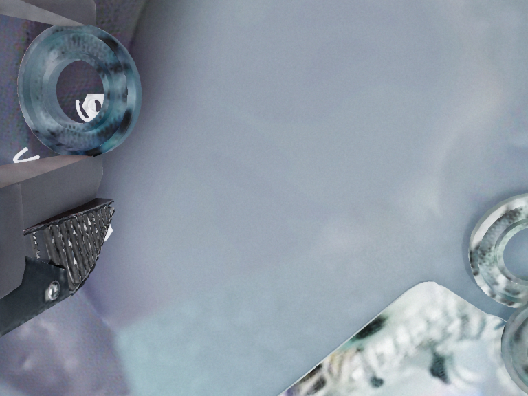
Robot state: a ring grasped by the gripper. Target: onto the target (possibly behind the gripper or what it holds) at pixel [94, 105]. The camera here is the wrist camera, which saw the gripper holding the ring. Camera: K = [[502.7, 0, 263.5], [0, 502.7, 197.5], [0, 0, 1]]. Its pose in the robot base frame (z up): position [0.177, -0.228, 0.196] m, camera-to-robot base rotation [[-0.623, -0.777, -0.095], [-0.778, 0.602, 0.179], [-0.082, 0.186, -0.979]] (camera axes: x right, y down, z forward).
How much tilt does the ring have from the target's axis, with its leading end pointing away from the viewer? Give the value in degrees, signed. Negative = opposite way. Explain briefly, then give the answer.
If it were straight, the ring would be seen about 24° from end-on
It's seen about 33° from end-on
Its back end leans 33 - 24 = 9° away from the viewer, so its leading end points toward the viewer
So: -9
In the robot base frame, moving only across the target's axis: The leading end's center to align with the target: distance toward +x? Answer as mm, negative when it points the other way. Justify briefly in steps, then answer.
Move toward the bottom of the picture ≈ 4.7 mm, along [-0.77, 0.64, 0.00]
Move away from the viewer ≈ -1.9 mm, along [0.64, 0.77, 0.00]
x: 4.7 × -0.77 + -1.9 × 0.64 = -4.8 mm
So: -4.8
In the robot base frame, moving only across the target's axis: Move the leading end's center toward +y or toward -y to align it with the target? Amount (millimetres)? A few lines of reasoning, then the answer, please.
Move toward the bottom of the picture ≈ 4.7 mm, along [-0.77, 0.64, 0.00]
Move away from the viewer ≈ -1.9 mm, along [0.64, 0.77, 0.00]
y: 4.7 × 0.64 + -1.9 × 0.77 = 1.5 mm
So: +y, 1.5 mm
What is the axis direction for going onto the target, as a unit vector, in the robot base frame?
[0.00, 0.00, -1.00]
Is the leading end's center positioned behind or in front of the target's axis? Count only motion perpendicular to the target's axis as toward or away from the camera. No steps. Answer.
behind
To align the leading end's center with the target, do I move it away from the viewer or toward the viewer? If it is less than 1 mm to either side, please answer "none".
toward
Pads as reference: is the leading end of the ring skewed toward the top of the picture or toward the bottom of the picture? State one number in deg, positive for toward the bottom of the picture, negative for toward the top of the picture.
1
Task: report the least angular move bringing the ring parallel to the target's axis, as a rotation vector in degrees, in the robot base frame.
[7, -6, 0]
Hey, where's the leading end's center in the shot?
(83, 92)
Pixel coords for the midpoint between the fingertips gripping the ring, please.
(93, 92)
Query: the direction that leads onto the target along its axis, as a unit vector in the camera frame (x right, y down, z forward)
[0.08, -0.19, 0.98]
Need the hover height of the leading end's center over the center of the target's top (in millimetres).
4.7 mm
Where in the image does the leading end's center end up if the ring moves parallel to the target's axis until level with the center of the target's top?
(88, 92)
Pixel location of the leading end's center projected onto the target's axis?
(89, 105)
